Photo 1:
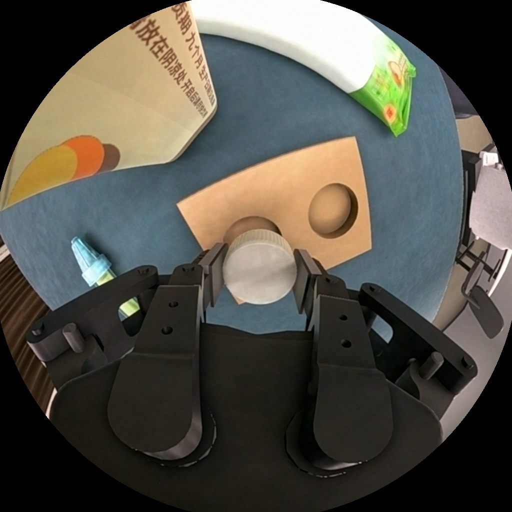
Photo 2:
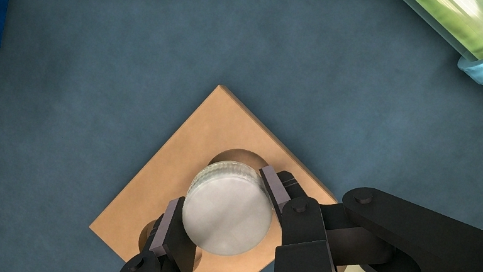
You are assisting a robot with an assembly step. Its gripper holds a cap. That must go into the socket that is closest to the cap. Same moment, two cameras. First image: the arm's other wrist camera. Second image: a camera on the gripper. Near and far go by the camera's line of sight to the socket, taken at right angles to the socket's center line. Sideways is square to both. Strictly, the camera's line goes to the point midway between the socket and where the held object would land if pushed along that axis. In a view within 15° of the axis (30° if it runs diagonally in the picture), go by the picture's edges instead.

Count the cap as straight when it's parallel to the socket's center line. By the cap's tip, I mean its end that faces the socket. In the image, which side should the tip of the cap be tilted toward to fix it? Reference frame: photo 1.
Left

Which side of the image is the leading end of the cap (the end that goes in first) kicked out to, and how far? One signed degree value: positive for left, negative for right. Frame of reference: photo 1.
-7°

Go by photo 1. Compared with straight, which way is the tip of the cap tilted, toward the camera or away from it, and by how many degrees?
Away from the camera, 7°

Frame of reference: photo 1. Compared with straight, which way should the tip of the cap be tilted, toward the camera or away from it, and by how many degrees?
Toward the camera, 7°

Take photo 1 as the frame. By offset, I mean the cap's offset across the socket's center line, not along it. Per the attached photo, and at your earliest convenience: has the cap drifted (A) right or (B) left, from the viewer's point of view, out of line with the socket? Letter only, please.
A

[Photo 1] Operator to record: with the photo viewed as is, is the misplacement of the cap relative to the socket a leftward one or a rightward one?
Rightward

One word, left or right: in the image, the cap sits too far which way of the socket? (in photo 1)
right

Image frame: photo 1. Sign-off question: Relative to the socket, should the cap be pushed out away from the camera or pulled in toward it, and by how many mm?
In toward the camera, 1.5 mm
